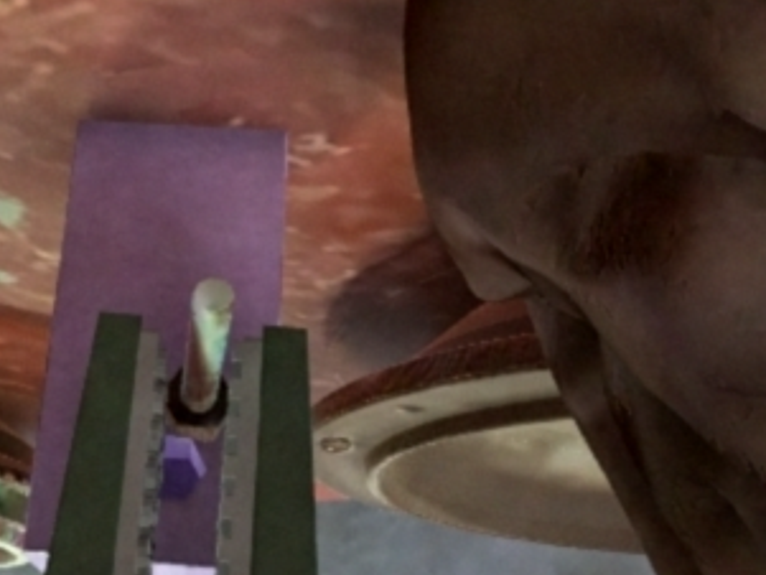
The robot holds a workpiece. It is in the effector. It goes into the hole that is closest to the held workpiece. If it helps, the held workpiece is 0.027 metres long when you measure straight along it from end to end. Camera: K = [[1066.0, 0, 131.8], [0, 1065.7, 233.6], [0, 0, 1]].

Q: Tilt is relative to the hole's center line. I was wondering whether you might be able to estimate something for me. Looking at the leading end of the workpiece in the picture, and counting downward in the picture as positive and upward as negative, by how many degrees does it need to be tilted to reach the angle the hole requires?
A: -10°
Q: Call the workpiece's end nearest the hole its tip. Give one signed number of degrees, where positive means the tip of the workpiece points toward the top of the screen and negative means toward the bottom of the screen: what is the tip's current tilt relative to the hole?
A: -10
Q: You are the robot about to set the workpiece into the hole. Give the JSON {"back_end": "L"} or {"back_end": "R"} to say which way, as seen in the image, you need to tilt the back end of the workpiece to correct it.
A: {"back_end": "L"}
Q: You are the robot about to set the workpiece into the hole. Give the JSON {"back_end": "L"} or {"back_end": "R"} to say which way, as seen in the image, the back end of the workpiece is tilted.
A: {"back_end": "R"}
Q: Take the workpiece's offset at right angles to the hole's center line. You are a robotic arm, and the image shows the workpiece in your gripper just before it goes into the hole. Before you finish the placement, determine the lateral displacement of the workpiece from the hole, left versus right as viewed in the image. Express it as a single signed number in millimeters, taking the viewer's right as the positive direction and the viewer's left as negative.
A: +4.0 mm
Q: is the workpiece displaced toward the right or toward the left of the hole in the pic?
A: toward the right
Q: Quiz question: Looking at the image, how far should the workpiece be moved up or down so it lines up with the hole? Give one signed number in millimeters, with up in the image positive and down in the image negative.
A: -1.5 mm
